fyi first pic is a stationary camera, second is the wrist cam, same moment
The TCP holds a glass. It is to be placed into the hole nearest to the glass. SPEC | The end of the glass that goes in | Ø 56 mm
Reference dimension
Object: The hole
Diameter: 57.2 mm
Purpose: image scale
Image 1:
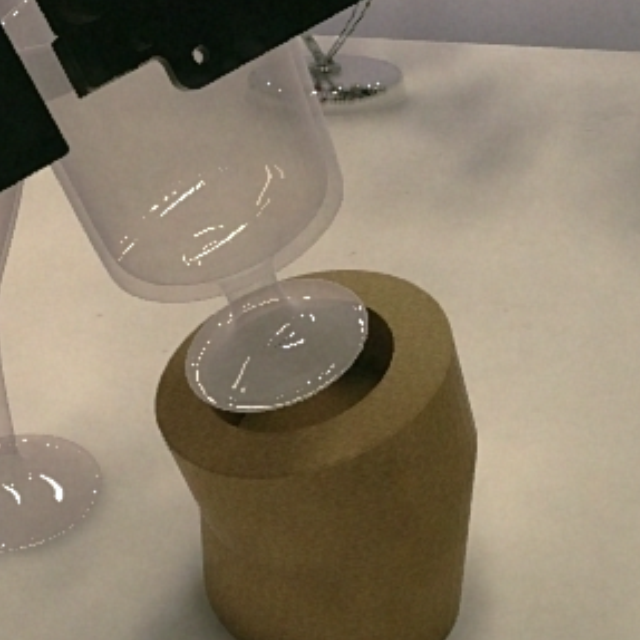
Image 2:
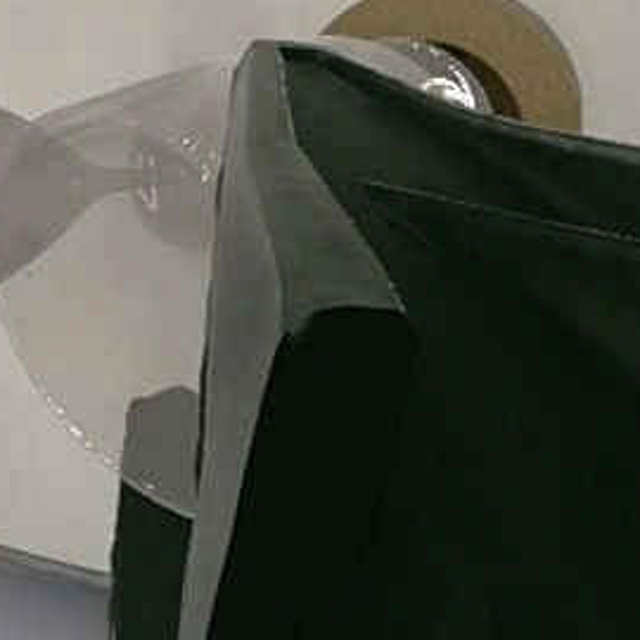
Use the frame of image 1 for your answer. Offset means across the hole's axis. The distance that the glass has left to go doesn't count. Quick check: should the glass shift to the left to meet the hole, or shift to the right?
It should shift to the right.
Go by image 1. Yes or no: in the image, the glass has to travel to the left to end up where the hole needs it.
No
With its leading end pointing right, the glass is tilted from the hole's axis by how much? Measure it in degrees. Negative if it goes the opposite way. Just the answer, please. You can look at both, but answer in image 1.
1
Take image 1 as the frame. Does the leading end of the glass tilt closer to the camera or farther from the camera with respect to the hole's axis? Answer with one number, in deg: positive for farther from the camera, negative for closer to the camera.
0
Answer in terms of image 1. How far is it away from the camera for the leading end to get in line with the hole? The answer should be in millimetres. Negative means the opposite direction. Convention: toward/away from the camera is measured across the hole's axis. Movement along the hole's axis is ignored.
-6
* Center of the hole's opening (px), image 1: (296, 361)
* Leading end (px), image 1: (277, 347)
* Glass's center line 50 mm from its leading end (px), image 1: (217, 208)
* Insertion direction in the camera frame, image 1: [0.34, 0.77, 0.53]
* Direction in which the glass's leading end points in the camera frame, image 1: [0.36, 0.77, 0.53]
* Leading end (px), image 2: (401, 134)
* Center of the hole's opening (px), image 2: (426, 139)
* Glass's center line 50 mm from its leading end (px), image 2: (330, 193)
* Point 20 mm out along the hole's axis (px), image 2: (407, 158)
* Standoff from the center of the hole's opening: 3 mm
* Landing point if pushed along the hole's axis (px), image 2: (403, 131)
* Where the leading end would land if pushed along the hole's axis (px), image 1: (279, 353)
